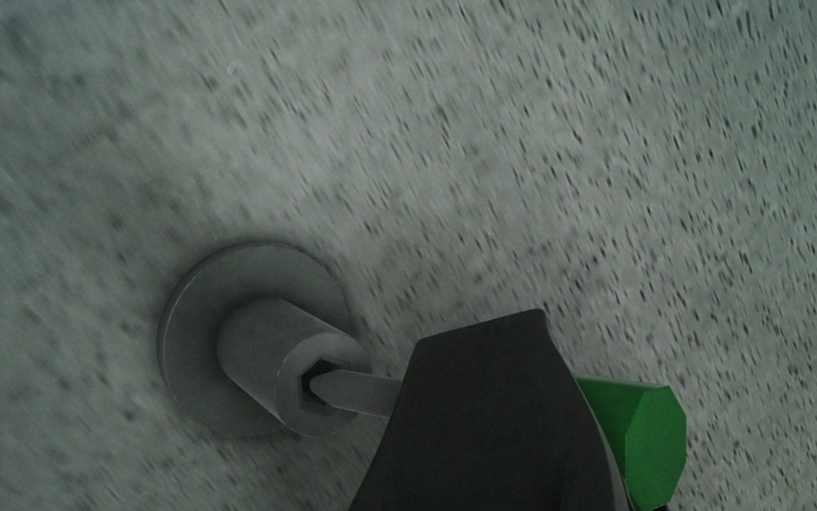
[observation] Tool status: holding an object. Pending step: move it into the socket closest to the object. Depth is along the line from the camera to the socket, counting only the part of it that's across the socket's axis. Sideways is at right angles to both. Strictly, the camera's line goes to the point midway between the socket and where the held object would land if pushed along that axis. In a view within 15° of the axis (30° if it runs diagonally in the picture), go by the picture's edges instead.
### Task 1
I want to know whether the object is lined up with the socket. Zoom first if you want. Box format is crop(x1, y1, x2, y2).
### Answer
crop(180, 260, 400, 480)
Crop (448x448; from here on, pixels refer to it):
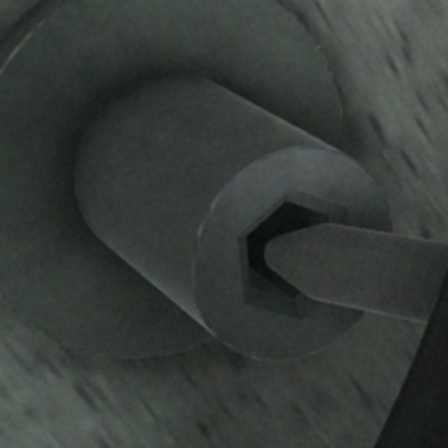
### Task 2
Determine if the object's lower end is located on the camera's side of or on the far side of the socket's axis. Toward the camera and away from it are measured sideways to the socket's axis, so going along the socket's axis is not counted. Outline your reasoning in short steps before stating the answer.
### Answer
Leading end at (275, 252), socket at (296, 255)
Gap along the axis ≈ 6.1 mm
Pushed straight in, it lands at (248, 233)
Its miss has a component of 52.1 px towards the camera
Scale that way ≈ 8.77 px/mm
Offset = 52.1 / 8.77 = 5.9 mm
So: Camera's side
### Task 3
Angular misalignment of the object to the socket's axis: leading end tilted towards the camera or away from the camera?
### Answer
Towards
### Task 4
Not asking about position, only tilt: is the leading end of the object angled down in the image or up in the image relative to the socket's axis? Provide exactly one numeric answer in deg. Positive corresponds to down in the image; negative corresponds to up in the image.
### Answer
15
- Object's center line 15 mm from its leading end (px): (383, 272)
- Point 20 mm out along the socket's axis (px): (395, 322)
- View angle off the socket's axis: 32°
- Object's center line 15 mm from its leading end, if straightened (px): (349, 304)
